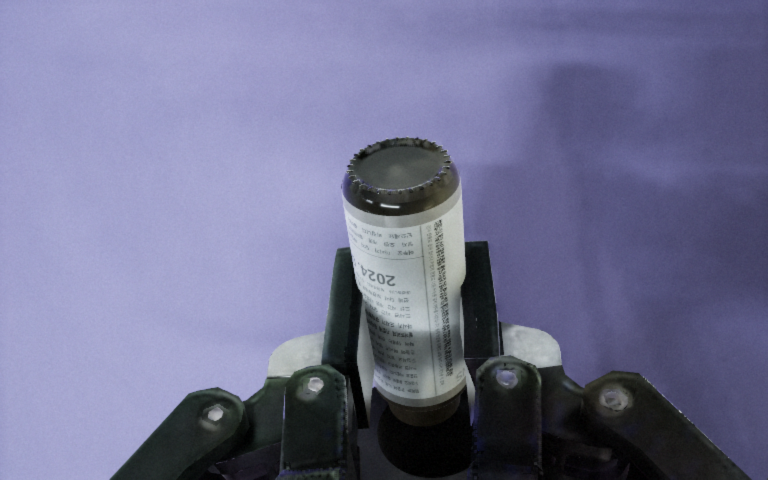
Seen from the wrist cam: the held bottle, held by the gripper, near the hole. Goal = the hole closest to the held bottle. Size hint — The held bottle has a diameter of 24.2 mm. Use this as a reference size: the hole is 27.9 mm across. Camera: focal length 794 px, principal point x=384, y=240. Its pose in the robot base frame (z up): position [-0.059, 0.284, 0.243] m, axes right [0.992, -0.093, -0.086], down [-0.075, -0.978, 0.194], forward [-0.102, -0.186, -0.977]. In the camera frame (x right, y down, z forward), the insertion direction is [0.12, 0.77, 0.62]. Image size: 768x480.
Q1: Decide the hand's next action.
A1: Move the held bottle 1.4 mm right and 9.5 mm closer to the camera. Then guide it straight in.

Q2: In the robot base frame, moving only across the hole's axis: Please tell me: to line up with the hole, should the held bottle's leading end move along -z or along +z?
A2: +z

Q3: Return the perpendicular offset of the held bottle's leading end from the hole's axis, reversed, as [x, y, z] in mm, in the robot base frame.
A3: [2.3, -4.4, 8.2]

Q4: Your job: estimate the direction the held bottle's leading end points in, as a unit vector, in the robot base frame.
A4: [-0.02, -0.89, -0.46]

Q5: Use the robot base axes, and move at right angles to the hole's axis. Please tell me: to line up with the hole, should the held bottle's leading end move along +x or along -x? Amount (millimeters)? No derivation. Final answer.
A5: +x, 2.3 mm

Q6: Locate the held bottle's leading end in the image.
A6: x=424, y=397

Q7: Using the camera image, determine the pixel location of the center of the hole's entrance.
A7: x=434, y=428

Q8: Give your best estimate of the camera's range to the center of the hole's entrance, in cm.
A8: 19.8 cm

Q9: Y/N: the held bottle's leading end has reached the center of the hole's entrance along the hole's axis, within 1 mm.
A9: yes

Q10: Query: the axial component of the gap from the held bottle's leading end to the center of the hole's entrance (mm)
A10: 0.5 mm

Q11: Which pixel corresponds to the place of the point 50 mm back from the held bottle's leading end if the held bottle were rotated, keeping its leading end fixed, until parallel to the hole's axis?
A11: x=402, y=244
